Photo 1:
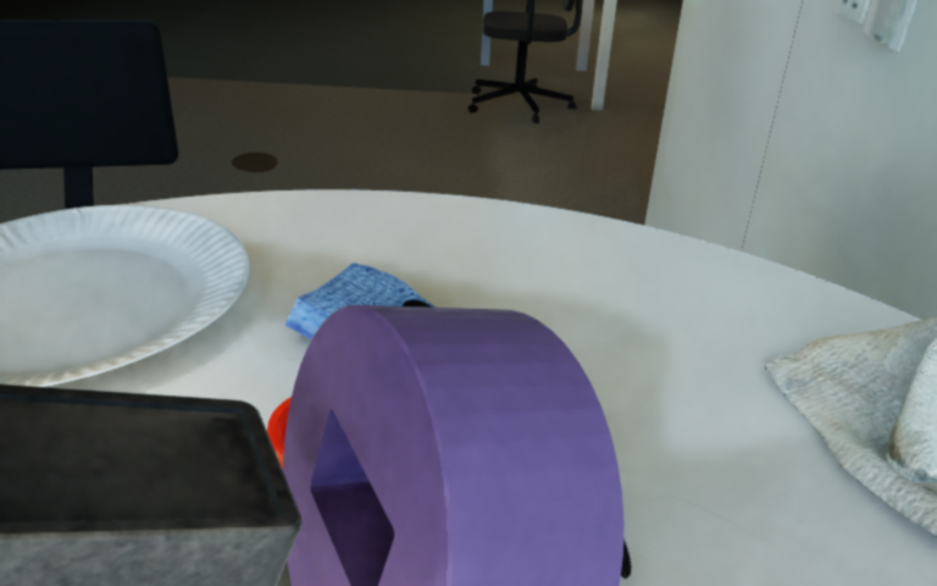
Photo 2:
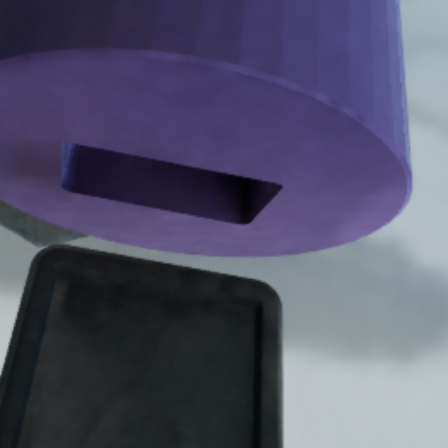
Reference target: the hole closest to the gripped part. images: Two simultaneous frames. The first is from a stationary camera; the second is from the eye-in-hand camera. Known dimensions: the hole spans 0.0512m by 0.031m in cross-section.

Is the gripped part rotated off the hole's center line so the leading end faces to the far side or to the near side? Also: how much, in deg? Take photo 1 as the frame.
5.3° to the far side
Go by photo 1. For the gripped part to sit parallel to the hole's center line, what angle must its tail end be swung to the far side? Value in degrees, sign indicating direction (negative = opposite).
+5.3
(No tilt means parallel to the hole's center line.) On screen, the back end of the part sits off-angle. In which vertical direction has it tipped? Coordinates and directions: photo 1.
Up
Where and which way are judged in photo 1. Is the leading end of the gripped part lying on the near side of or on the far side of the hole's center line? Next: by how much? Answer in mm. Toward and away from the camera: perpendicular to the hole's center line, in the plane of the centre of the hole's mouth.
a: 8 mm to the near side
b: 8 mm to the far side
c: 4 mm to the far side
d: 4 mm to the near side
d
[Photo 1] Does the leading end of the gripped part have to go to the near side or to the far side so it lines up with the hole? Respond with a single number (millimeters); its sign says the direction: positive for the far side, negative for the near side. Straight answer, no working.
+4
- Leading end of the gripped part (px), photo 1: [262, 503]
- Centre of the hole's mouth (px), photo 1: [347, 507]
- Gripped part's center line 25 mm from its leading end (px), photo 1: [163, 504]
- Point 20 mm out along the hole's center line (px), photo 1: [276, 515]
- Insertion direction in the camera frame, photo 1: [0.85, 0.04, 0.52]
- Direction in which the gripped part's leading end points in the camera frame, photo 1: [0.81, 0.14, 0.58]
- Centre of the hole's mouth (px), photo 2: [163, 188]
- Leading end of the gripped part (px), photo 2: [151, 284]
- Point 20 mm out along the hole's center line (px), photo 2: [151, 268]
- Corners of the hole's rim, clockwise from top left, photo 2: [60, 140], [285, 185], [247, 226], [61, 190]
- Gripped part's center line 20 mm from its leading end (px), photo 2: [138, 382]
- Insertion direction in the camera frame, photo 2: [0.15, -0.87, 0.48]
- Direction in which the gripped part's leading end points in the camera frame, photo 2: [0.13, -0.80, 0.59]
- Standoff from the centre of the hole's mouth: 25 mm
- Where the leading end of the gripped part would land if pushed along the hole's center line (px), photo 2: [167, 180]
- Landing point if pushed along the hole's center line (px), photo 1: [351, 493]
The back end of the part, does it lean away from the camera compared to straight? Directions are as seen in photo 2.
No
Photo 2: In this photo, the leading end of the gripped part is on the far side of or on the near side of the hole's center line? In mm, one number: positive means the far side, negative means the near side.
-5
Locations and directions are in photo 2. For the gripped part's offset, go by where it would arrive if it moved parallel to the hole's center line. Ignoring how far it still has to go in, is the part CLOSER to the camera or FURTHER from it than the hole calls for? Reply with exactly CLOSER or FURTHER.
CLOSER
